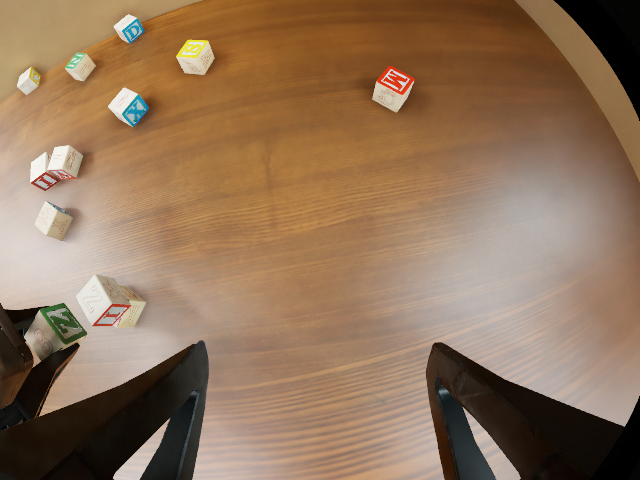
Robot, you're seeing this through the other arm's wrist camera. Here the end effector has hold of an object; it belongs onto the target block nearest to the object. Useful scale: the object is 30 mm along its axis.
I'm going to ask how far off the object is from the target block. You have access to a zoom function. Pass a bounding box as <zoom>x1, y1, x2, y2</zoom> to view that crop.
<zoom>0, 240, 210, 450</zoom>
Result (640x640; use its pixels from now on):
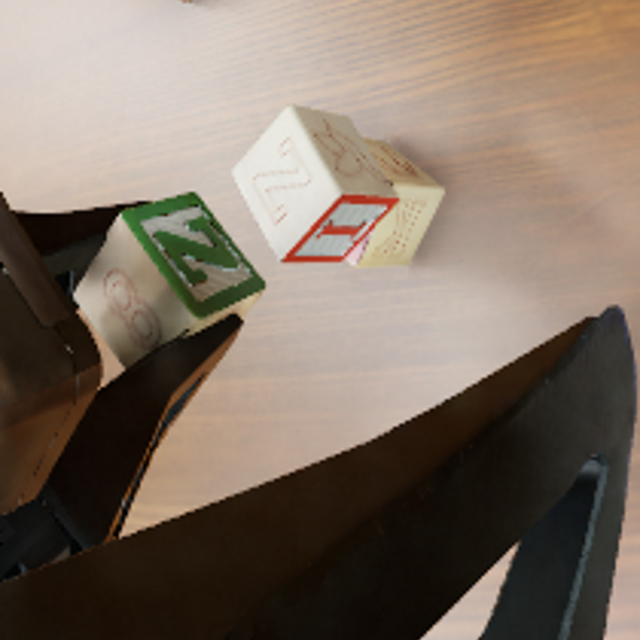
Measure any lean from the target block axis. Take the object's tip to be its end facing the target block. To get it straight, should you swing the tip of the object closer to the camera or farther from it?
closer
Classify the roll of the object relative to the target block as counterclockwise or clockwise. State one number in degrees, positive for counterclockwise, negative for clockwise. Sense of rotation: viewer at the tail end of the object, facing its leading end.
2
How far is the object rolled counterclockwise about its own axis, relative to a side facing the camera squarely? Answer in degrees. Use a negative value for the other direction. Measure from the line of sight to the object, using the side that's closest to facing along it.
22
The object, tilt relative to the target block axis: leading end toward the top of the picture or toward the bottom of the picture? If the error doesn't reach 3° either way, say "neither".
Up
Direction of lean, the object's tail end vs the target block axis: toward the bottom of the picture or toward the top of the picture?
Down
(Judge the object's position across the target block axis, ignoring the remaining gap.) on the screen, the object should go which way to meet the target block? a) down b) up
b
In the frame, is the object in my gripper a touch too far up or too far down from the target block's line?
down
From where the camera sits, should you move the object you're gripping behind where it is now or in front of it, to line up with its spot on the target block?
In front
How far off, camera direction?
8.4 mm too far from the camera.
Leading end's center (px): x=204, y=275
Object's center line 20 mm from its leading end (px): x=156, y=295
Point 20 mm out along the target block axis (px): x=233, y=178
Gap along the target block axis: 23.4 mm
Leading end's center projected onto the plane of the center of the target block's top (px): x=262, y=274
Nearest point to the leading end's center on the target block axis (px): x=224, y=177
